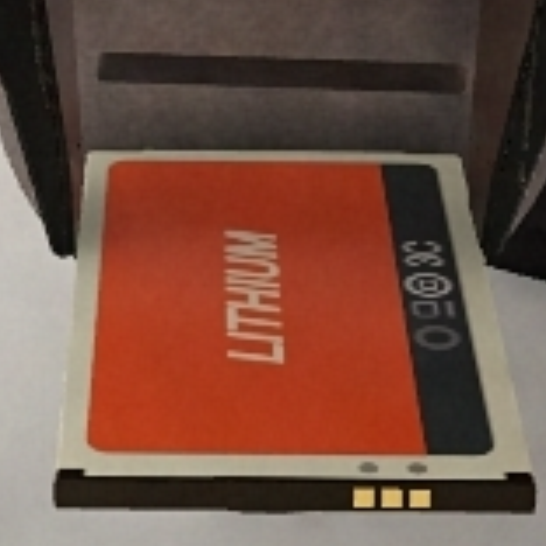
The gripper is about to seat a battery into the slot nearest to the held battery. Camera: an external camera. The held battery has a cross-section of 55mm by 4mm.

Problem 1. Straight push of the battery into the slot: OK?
Not yet. Swing the battery's back end 7° nearer to the camera, pivoting on its leading end. Shift the battery 1.7 mm to the right and 10.4 mm nearer to the camera. Then guide it straight in.
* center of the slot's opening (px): (281, 72)
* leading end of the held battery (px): (273, 163)
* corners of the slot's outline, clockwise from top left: (96, 51), (468, 64), (465, 94), (96, 81)
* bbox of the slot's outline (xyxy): [96, 51, 468, 94]
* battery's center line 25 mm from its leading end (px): (278, 242)
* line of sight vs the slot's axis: 17°
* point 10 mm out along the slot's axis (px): (282, 92)
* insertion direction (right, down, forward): [0.02, -0.38, 0.93]
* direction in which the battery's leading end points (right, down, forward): [0.00, -0.48, 0.88]
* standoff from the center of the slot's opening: 11.3 mm
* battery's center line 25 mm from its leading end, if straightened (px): (275, 222)
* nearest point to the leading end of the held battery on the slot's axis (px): (282, 95)
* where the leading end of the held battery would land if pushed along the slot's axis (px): (272, 139)
